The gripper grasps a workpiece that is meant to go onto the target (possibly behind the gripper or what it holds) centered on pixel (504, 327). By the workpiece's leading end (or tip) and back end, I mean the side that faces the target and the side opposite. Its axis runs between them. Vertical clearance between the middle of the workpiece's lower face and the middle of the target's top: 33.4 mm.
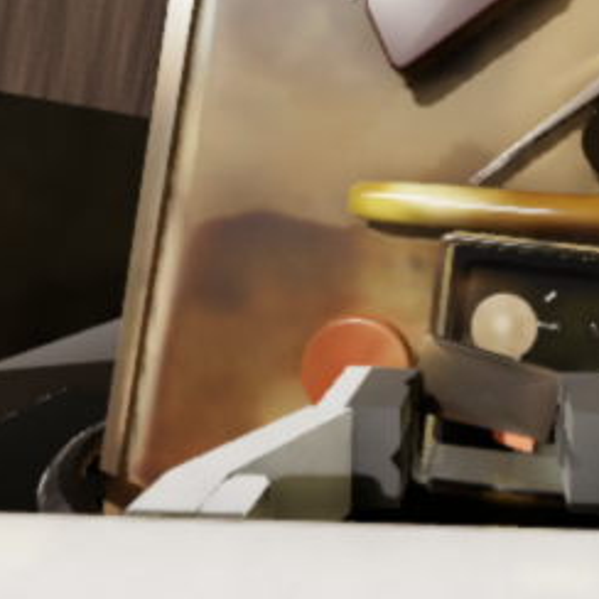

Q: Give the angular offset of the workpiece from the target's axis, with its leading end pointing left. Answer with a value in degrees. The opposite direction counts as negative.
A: 0
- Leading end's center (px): (488, 385)
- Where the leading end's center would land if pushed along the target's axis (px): (491, 327)
